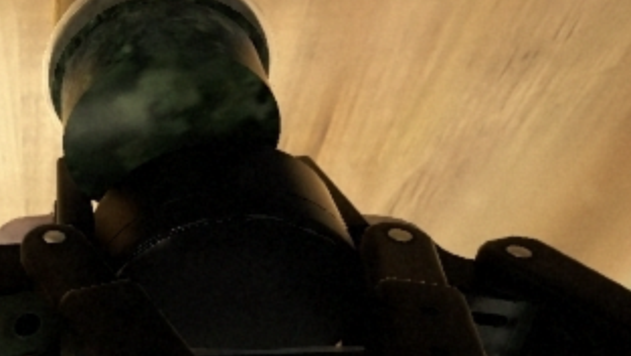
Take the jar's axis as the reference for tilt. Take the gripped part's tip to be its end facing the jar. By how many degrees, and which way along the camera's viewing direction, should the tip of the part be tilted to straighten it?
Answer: 4° toward the camera

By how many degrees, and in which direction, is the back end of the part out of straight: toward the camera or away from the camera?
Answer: 4°, toward the camera

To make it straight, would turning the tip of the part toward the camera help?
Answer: Yes

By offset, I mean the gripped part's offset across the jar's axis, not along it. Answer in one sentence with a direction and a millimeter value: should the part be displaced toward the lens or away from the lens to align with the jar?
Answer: It should be displaced 21 mm toward the lens.

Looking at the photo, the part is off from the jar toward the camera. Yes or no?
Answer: No

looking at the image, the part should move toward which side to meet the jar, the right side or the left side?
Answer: the left side
